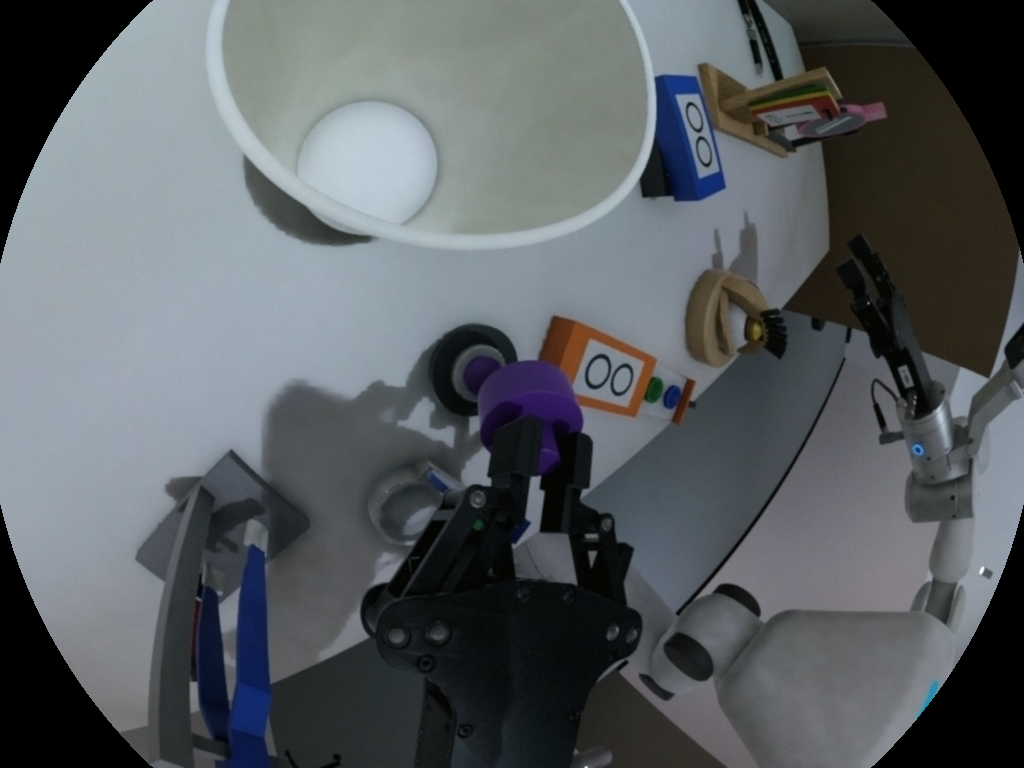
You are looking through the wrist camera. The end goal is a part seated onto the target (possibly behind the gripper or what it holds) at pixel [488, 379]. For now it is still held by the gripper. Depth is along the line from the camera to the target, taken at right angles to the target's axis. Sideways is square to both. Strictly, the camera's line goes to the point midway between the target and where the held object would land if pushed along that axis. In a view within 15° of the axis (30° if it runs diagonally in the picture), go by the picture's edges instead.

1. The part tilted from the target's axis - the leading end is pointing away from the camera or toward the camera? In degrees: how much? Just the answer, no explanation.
away, 7°
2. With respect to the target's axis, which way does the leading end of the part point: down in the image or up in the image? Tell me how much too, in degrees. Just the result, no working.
up, 30°
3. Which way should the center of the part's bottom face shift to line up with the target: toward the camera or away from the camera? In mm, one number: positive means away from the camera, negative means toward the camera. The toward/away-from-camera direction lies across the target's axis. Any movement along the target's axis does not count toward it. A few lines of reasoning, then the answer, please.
Leading end at [525, 398], target at [488, 379]
Gap along the axis ≈ 33.3 mm
Pushed straight on, it lands at [487, 375]
Its miss has a component of 3.5 px toward the camera
Scale that way ≈ 1.78 px/mm
Offset = 3.5 / 1.78 = 2.0 mm
Final answer: 2.0
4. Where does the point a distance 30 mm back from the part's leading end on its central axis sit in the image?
[538, 457]
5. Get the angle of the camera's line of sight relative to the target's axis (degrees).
33°
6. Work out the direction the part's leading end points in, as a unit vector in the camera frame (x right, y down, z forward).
[-0.11, -0.63, 0.77]
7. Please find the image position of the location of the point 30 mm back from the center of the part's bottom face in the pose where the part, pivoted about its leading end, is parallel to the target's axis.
[574, 428]
